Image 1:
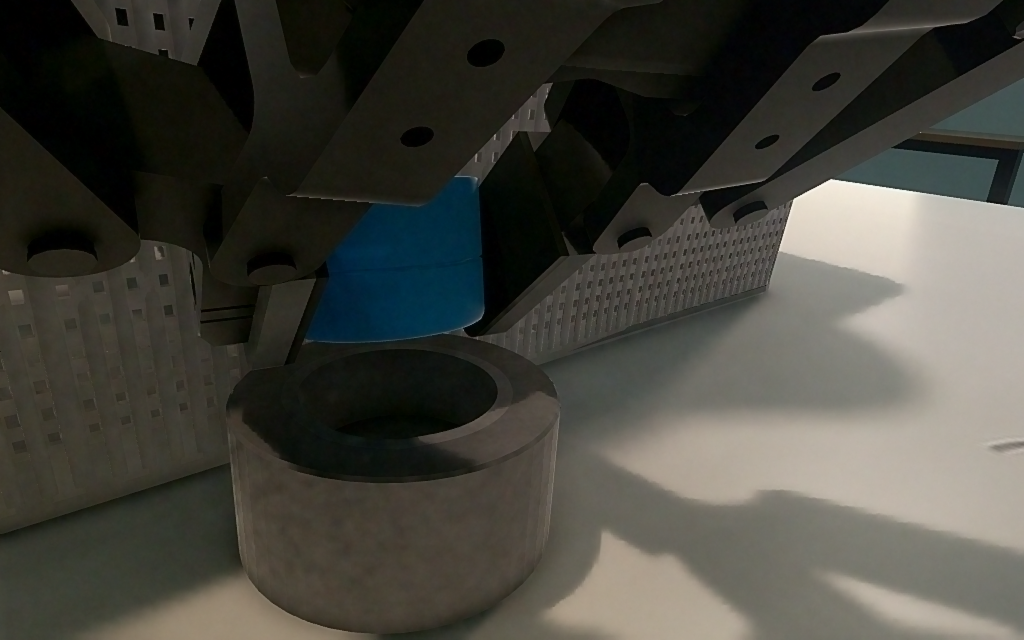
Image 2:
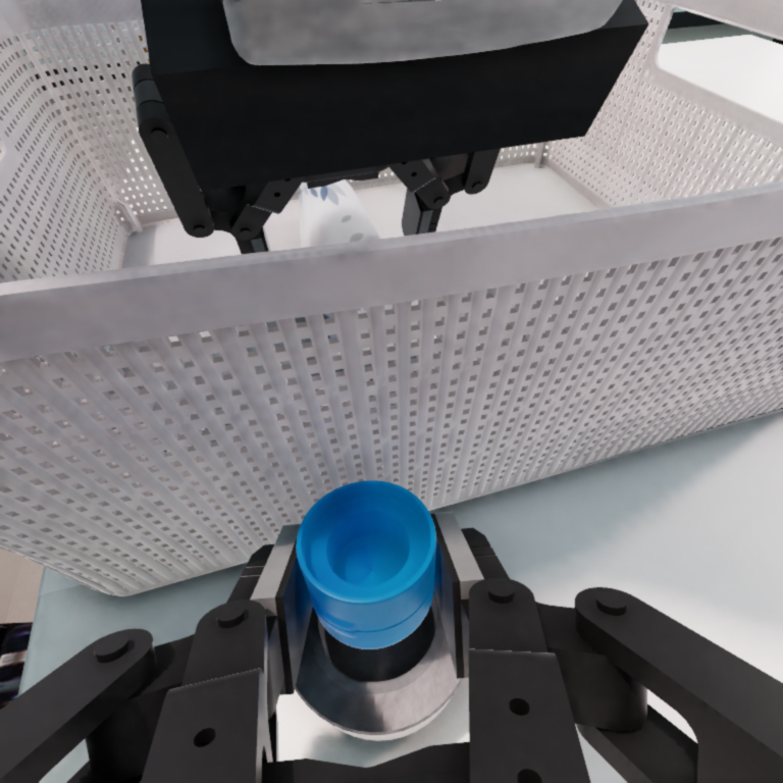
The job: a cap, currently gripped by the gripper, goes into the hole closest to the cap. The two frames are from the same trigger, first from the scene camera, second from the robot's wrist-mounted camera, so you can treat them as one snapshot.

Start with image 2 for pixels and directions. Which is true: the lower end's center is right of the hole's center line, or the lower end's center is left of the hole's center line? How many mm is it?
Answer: 0.4 mm left
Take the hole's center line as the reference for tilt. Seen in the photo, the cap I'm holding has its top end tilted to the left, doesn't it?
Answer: Yes
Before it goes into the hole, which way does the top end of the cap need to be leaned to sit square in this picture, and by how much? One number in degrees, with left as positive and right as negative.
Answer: -2°
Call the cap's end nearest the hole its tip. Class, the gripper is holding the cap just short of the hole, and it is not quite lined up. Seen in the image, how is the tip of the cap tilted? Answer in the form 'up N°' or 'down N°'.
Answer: down 12°
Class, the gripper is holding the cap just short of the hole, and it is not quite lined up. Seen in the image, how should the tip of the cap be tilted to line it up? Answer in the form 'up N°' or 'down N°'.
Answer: up 12°
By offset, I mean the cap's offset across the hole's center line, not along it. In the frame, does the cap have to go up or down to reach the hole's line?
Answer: It has to go down in the frame.
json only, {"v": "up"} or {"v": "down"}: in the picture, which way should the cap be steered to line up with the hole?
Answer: {"v": "down"}
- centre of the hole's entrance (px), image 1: [400, 387]
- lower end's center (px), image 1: [392, 325]
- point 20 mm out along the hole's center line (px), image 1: [400, 278]
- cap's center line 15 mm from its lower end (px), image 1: [384, 239]
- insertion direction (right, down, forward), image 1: [-0.06, 0.94, 0.34]
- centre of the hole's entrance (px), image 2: [377, 611]
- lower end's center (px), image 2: [374, 587]
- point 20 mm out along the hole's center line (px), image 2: [373, 590]
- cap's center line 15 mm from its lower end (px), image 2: [369, 556]
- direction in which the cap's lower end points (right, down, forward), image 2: [0.05, 0.79, 0.61]
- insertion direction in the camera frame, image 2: [0.02, 0.64, 0.77]
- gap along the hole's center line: 10.5 mm
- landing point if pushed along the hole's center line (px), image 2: [376, 598]
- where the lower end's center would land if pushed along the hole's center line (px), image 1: [392, 379]
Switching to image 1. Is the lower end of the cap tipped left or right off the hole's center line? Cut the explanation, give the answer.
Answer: right
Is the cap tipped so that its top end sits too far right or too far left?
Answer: left
